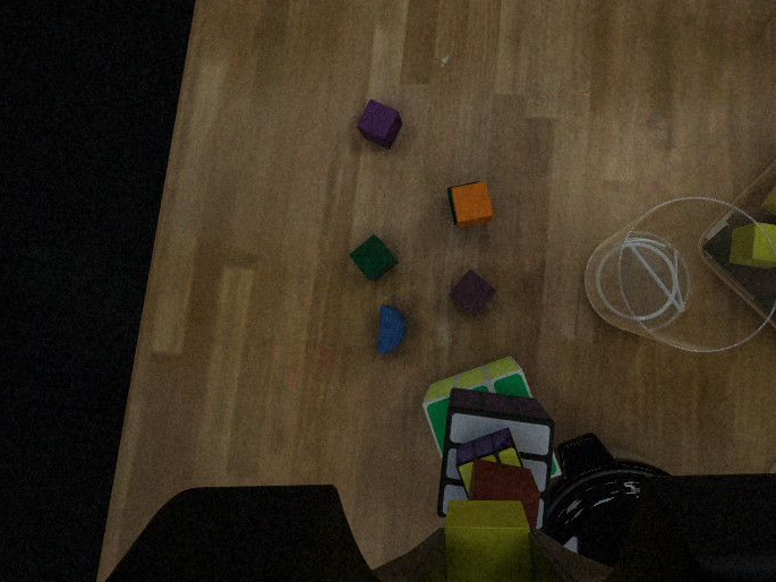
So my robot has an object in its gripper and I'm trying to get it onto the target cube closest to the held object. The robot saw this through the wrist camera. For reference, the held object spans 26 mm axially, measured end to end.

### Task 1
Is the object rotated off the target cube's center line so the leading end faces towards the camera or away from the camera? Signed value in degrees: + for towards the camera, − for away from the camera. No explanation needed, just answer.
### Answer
-7
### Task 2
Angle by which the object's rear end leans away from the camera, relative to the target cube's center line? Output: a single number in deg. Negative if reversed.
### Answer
-7
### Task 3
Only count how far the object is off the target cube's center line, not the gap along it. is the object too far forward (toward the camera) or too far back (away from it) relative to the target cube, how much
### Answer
too far forward, 2.6 mm
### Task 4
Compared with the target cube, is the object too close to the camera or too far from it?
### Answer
Too close
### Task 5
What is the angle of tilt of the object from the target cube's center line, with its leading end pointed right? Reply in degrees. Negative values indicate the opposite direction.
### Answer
0
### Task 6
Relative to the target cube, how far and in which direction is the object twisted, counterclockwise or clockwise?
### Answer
It's twisted 11° counterclockwise.
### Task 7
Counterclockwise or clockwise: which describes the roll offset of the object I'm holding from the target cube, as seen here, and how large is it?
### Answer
Counterclockwise, 11°.
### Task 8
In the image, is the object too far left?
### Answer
Yes
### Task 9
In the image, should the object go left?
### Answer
No
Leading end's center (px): (486, 540)
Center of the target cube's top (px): (503, 521)
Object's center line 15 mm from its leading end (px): (487, 560)
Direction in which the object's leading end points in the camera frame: [0.10, 0.22, 0.97]
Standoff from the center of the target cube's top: 17.9 mm
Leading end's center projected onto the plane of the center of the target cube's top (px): (484, 515)
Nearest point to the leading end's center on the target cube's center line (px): (507, 546)
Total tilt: 7 degrees
